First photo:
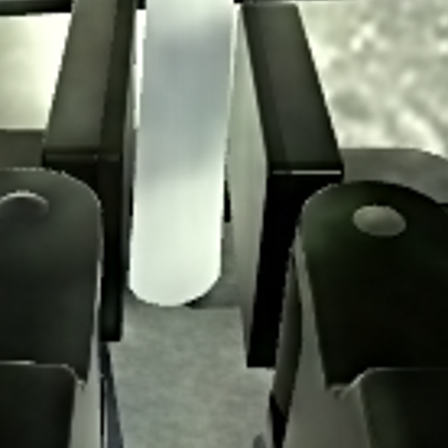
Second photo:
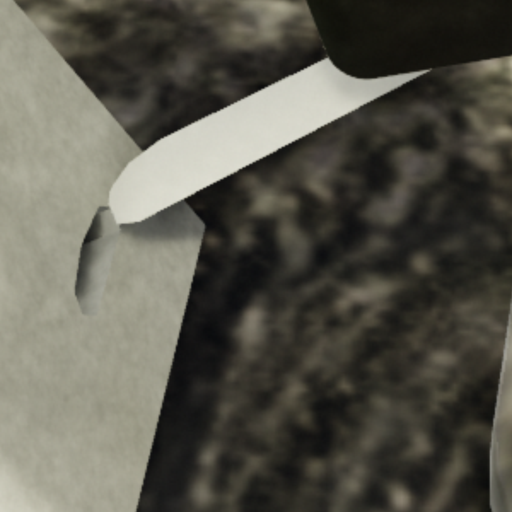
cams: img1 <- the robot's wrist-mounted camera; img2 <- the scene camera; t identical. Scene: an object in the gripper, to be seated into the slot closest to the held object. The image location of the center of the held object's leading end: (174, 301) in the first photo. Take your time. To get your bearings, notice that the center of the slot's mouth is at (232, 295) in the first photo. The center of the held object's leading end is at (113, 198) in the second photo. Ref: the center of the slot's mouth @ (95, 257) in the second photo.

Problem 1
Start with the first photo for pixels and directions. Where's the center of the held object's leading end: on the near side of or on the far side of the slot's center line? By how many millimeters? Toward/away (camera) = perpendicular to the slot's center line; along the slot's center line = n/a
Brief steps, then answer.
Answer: The first photo: leading end at (174, 301), slot at (232, 295)
The second photo: leading end at (113, 198), slot at (95, 257)
Let g be the gap along the axis, d the offset away from the first photo's camera, and s the offset to the right in the first photo
s ≈ -8.5 mm
In the first photo it looks -1.7 mm out along the axis: 0.62 g + 0.79 d + 0.03 s = -1.7
In the second photo it looks -5.2 mm across the axis (down is positive): 0.93 d + 0.37 s = -5.2
Solving: g = 0.5 mm, d = -2.2 mm
Final answer: near side, 2.2 mm

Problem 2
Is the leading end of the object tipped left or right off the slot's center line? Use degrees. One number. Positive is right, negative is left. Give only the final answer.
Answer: +1

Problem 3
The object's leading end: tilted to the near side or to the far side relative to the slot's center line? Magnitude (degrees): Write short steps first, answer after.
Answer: If it were straight, the object would be seen about 38° from end-on
It's seen about 33° from end-on
Its tail end leans 38 - 33 = 5° to the near side, so its leading end points to the far side
Final answer: far side, 5 deg

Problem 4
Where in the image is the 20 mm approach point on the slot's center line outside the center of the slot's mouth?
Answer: (241, 205)

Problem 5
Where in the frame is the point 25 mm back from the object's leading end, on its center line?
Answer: (175, 198)

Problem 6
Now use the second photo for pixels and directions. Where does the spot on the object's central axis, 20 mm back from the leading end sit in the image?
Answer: (258, 122)

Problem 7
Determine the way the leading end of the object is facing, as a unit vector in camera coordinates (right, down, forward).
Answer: [-0.78, 0.39, 0.49]

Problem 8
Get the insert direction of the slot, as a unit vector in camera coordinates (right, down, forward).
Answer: [-0.83, 0.31, 0.47]

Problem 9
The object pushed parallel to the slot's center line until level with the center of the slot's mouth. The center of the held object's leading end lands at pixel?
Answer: (110, 199)

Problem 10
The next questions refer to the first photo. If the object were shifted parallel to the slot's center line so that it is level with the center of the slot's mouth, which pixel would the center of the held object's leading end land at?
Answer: (174, 303)
